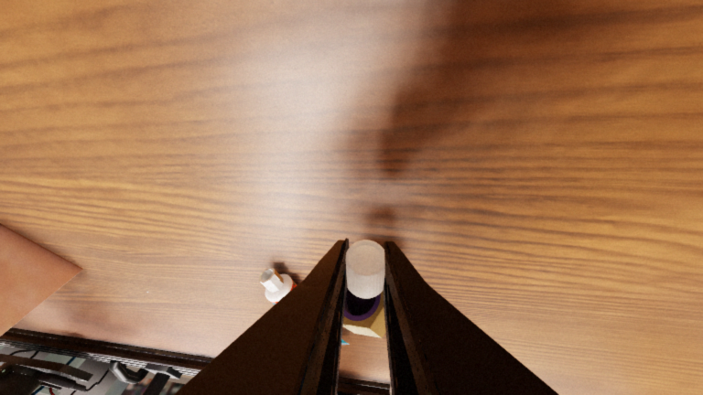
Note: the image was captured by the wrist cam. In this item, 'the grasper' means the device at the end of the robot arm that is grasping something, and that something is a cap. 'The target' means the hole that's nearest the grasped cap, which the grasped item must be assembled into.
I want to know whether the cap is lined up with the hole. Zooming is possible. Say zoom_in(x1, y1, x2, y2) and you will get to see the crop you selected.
zoom_in(330, 220, 450, 340)
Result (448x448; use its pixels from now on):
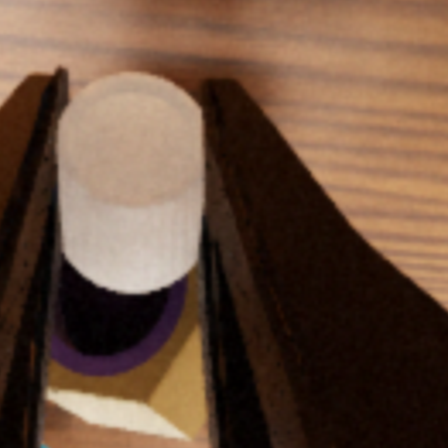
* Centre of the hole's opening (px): (103, 280)
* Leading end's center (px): (130, 215)
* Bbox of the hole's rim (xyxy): [39, 211, 169, 356]
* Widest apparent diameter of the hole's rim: 146 px
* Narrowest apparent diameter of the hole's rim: 129 px
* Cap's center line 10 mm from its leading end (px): (132, 171)
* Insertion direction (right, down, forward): [0.30, 0.63, 0.72]
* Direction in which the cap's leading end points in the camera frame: [0.03, 0.72, 0.69]
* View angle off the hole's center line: 22.6°
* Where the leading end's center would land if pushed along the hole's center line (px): (168, 268)
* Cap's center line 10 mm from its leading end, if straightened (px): (107, 181)

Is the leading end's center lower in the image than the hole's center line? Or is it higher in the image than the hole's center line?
Higher

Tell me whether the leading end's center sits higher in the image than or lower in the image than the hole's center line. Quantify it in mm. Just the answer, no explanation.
Higher, 0.7 mm

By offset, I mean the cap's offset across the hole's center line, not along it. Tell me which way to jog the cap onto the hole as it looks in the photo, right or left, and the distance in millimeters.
Left, 9.2 millimeters

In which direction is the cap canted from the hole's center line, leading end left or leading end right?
Left

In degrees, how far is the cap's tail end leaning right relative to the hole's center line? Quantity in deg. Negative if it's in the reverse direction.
15.7

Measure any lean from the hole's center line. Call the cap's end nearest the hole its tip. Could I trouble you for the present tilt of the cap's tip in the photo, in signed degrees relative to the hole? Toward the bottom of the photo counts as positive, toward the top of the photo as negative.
+5.4°

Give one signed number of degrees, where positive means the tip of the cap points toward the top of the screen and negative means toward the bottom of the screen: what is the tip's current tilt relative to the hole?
-5.4
